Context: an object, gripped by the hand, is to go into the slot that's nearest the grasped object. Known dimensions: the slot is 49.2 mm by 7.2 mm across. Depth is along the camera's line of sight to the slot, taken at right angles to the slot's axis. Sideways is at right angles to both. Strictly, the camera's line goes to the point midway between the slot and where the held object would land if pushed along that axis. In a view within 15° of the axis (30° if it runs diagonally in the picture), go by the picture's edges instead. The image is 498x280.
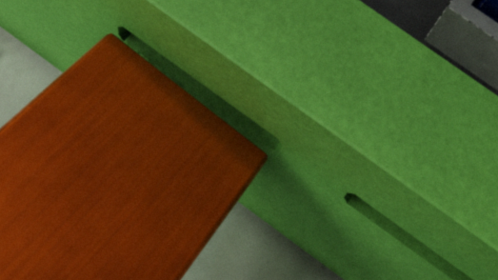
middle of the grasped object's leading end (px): x=188, y=97
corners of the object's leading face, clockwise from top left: x=111, y=27, x=272, y=153, x=263, y=164, x=105, y=41
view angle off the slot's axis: 68°
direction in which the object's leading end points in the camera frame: [0.43, -0.59, 0.68]
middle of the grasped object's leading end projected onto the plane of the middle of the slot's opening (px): x=197, y=87
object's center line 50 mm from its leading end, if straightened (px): x=35, y=267

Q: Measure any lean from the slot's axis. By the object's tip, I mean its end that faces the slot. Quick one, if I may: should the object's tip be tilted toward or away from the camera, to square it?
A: Toward

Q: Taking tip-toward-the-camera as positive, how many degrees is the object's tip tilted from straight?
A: -14 degrees

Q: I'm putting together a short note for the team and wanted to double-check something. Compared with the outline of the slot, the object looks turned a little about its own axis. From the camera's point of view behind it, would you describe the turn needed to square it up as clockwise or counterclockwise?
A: Counterclockwise

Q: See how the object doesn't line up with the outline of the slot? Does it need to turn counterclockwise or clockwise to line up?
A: counterclockwise

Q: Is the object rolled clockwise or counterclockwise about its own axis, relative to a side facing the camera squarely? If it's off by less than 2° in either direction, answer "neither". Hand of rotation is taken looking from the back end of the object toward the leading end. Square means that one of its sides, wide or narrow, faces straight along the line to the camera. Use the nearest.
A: counterclockwise
